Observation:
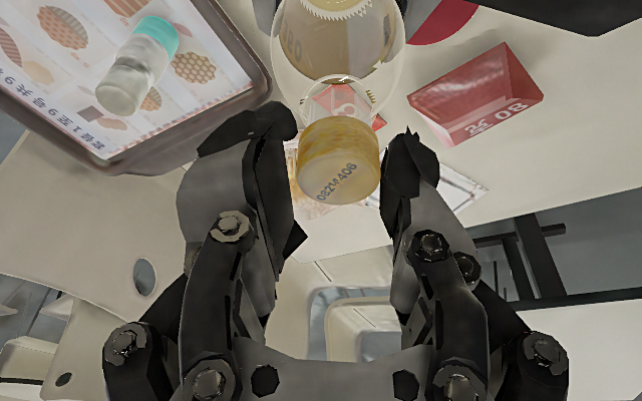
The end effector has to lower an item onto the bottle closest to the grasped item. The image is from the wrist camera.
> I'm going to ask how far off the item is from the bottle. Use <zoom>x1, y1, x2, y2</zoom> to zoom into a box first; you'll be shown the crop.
<zoom>270, 100, 390, 220</zoom>
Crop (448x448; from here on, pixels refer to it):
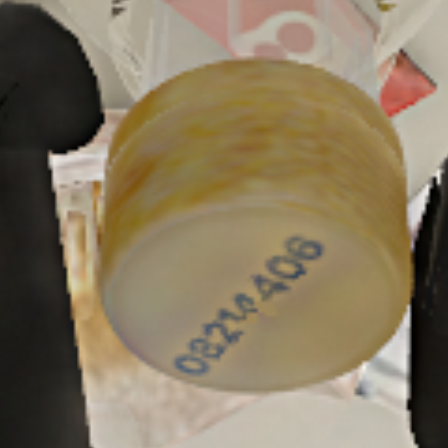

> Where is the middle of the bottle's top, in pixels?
(257, 138)

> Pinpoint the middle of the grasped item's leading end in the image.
(254, 172)

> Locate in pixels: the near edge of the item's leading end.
(253, 53)

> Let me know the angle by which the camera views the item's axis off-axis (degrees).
44 deg

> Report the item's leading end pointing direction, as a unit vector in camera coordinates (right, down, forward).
[0.03, -0.80, 0.60]

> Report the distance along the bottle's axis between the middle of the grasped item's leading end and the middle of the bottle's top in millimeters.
1.2 mm

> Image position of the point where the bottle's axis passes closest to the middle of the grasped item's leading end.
(257, 146)

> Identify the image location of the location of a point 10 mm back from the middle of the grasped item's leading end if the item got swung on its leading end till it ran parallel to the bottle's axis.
(254, 247)

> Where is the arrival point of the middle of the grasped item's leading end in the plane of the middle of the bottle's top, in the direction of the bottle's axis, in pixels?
(254, 164)

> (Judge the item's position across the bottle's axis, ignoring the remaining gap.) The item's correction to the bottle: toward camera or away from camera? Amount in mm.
Toward camera, 3.3 mm.

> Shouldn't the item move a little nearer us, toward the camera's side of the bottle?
Yes

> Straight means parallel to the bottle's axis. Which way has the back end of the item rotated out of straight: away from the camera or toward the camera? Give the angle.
Away from the camera, 2°

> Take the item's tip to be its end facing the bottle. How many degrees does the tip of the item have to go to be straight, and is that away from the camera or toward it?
2°, away from the camera

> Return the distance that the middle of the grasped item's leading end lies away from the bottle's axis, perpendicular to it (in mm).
3.3 mm
